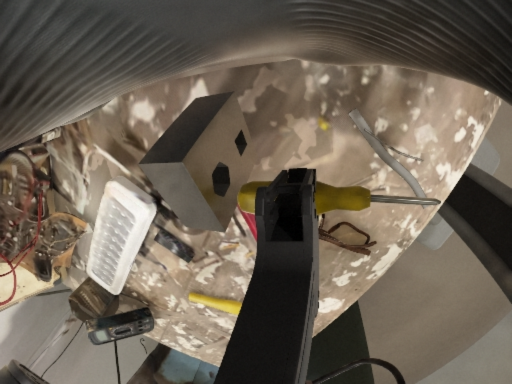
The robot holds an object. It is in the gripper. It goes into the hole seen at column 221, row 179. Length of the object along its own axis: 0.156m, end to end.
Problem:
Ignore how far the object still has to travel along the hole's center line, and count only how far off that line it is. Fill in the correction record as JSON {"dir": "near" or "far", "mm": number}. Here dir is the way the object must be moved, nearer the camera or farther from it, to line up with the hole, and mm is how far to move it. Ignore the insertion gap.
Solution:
{"dir": "near", "mm": 12.4}
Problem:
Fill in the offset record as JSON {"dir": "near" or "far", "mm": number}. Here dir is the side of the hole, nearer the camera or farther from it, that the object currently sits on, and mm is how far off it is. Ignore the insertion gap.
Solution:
{"dir": "far", "mm": 12.4}
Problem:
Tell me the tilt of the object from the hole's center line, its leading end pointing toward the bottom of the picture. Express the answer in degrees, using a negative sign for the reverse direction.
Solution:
2
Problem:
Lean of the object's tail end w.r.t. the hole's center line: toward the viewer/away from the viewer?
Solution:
away
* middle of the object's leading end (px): [240, 198]
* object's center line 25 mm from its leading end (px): [270, 198]
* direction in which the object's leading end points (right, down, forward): [-0.94, 0.00, 0.35]
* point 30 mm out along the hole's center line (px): [258, 180]
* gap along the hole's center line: 10.3 mm
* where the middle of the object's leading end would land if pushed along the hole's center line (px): [228, 197]
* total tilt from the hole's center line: 4 degrees
